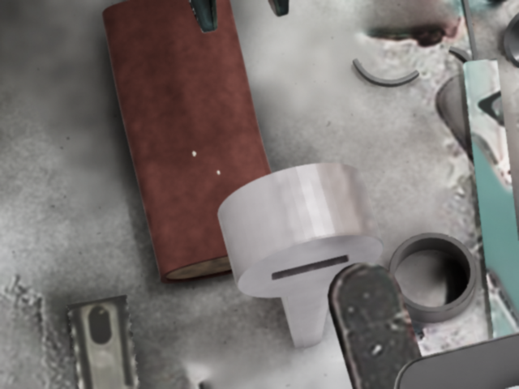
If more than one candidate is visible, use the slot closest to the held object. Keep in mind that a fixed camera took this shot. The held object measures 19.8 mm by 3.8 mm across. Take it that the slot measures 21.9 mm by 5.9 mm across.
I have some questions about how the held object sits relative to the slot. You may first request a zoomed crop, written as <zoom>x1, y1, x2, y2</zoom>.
<zoom>230, 129, 490, 389</zoom>
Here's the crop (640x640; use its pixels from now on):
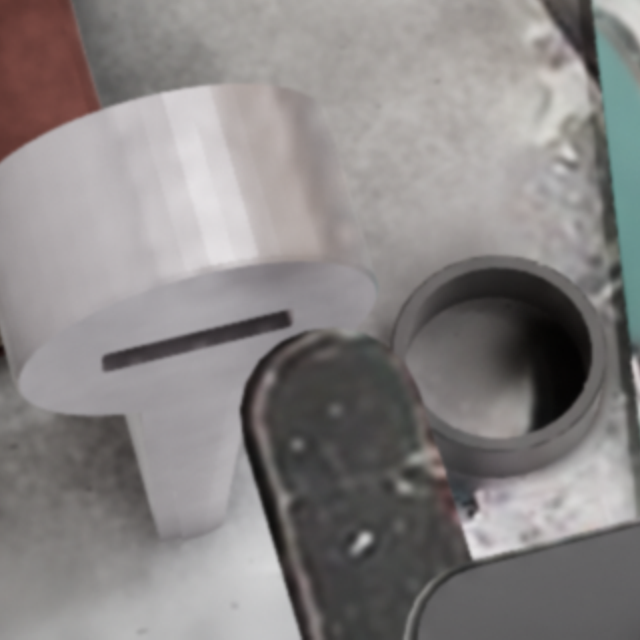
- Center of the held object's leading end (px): (306, 335)
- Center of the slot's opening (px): (198, 340)
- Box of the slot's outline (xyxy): [101, 308, 294, 373]
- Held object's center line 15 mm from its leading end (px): (344, 459)
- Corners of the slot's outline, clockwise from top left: (101, 355), (294, 308), (292, 326), (102, 373)
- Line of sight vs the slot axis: 71 deg
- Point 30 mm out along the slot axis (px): (269, 592)
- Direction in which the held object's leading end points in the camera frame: [-0.25, -0.88, 0.40]
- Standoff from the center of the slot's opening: 3.9 mm
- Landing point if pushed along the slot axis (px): (297, 303)
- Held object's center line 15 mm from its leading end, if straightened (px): (343, 460)
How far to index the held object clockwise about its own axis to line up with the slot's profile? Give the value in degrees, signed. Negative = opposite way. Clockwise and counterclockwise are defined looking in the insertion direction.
3
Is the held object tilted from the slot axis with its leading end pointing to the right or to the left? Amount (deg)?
0 deg
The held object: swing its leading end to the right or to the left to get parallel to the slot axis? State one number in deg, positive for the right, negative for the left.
0
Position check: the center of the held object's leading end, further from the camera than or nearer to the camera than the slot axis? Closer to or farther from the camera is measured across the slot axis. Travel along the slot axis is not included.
Nearer
